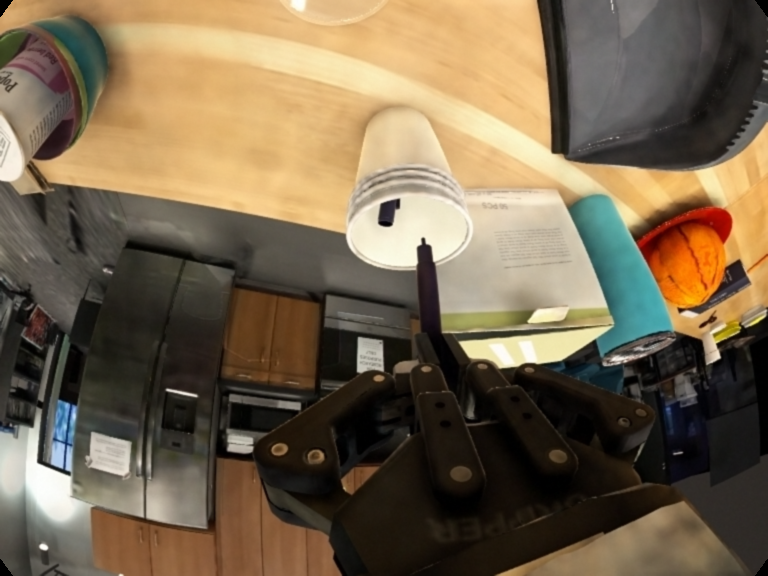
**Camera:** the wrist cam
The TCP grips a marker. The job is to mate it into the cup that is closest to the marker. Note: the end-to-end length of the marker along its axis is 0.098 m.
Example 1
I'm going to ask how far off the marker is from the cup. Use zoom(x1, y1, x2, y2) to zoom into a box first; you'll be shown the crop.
zoom(310, 90, 540, 320)
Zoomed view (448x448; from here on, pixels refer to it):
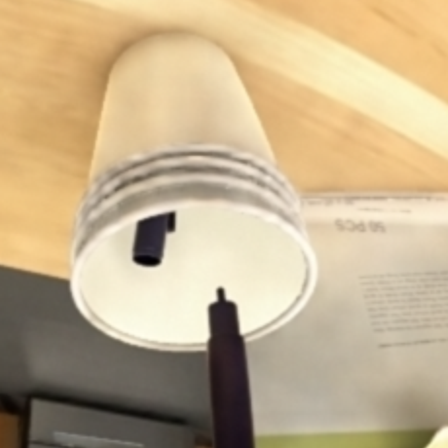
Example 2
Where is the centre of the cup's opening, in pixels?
(194, 289)
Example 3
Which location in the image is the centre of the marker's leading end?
(220, 287)
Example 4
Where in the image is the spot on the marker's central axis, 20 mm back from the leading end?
(225, 344)
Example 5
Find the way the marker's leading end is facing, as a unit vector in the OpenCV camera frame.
[-0.02, -0.91, 0.41]
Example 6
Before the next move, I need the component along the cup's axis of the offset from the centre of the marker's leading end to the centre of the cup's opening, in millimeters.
3
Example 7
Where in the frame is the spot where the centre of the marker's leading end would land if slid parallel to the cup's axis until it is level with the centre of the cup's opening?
(219, 278)
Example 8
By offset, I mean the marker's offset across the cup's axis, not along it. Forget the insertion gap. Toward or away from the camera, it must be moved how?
Away from the camera
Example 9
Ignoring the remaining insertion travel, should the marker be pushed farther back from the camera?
Yes.
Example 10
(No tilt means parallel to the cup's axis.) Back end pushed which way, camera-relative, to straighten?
Toward the camera.
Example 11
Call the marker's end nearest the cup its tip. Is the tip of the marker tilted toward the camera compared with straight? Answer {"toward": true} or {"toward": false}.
{"toward": true}
